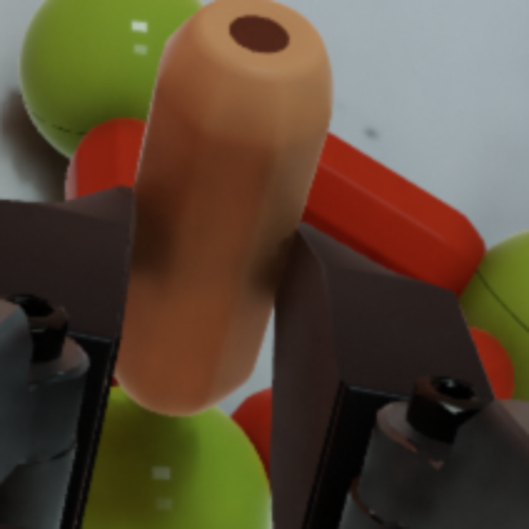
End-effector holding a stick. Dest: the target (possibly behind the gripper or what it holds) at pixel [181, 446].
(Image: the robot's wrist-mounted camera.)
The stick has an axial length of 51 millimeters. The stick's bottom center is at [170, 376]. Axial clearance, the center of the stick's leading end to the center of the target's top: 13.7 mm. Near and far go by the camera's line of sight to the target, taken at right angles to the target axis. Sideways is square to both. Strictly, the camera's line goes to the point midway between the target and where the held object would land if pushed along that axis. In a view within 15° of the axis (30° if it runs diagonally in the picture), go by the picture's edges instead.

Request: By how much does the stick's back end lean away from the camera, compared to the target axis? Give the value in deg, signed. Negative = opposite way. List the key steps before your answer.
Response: If it were straight, the stick would be seen about 39° from end-on
It's seen about 42° from end-on
Its back end leans 42 - 39 = 3° away from the camera, so its bottom points towards the camera
Answer: 3
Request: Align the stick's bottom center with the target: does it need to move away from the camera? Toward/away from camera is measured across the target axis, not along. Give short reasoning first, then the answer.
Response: Bottom at [170, 376], target at [181, 446]
Gap along the axis ≈ 13.7 mm
Pushed straight on, it lands at [137, 438]
Its miss has a component of 14.9 px towards the camera
Scale that way ≈ 6.54 px/mm
Offset = 14.9 / 6.54 = 2.3 mm
Answer: Yes
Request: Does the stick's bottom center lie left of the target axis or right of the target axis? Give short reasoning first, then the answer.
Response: Bottom at [170, 376], target at [181, 446]
Gap along the axis ≈ 13.7 mm
Pushed straight on, it lands at [137, 438]
Its miss has a component of 42.2 px left
Scale that way ≈ 8.04 px/mm
Offset = 42.2 / 8.04 = 5.2 mm
Answer: Left
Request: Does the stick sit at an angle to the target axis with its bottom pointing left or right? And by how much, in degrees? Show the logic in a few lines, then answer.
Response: Bottom at [170, 376]
50 mm back along its center line: [258, 38]
If it were straight, that would be at [328, 86]
The difference has a component of 85.6 px left
At about 10.34 px/mm, that's 85.6 / 10.34 = 8.3 mm
Its back end leans asin(8.3 / 50) = 10° that way, so its bottom points right
Answer: Right, 10°
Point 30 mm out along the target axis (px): [263, 304]
